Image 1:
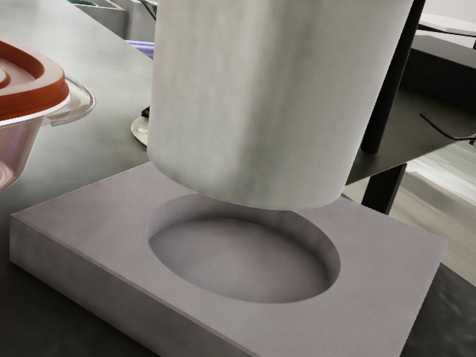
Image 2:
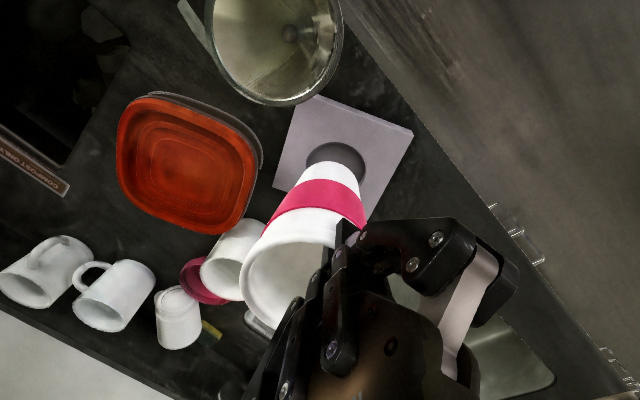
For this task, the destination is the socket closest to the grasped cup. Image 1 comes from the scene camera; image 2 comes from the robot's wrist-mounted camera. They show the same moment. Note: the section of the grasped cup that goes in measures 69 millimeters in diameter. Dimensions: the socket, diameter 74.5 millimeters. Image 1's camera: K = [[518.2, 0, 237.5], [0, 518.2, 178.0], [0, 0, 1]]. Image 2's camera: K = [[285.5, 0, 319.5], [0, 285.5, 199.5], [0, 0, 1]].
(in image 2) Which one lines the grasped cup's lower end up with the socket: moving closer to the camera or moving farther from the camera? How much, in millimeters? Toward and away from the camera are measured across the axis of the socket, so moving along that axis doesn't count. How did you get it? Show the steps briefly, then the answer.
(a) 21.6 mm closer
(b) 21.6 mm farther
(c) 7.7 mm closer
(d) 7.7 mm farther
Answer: Image 2: leading end at (328, 189), socket at (334, 171)
Image 1: leading end at (244, 168), socket at (244, 239)
Let g be the gap along the axis, d the offset away from image 2's camera, and s the offset to the right in image 2
s ≈ -4.3 mm
In image 2 it looks 20.4 mm out along the axis: 0.43 g + 0.9 d + 0.01 s = 20.4
In image 1 it looks 23.5 mm out along the axis: 0.86 g - 0.5 d - 0.09 s = 23.5
Solving: g = 31.4 mm, d = 7.7 mm
So: c
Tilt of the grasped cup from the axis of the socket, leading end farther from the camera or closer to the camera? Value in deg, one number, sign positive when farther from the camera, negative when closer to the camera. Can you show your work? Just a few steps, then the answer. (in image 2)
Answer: If it were straight, the grasped cup would be seen about 29° from end-on
It's seen about 25° from end-on
Its back end leans 29 - 25 = 4° closer to the camera, so its leading end points farther from the camera
So: 4
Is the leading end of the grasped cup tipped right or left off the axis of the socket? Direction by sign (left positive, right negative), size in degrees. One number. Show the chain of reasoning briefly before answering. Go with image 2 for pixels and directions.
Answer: Leading end at (328, 189)
50 mm back along its center line: (323, 210)
If it were straight, that would be at (324, 213)
The difference has a component of 1.1 px left
At about 1.02 px/mm, that's 1.1 / 1.02 = 1.1 mm
Its back end leans asin(1.1 / 50) = 1° that way, so its leading end points right
So: -1
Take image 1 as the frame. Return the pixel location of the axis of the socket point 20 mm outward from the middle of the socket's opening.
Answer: (255, 192)
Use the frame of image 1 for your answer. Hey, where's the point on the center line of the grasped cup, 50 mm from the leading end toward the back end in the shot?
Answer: (277, 19)
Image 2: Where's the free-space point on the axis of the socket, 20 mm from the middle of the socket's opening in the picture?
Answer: (333, 179)
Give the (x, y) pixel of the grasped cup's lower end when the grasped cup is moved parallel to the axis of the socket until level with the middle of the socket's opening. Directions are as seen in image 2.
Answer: (330, 176)
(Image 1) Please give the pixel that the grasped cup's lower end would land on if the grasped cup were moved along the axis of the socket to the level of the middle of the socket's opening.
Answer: (227, 244)
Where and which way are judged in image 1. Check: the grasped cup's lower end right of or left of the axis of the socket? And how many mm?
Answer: left, 5.7 mm
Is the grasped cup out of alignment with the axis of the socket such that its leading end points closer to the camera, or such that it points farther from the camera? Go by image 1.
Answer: closer
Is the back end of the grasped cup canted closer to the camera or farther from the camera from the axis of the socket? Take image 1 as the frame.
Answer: farther
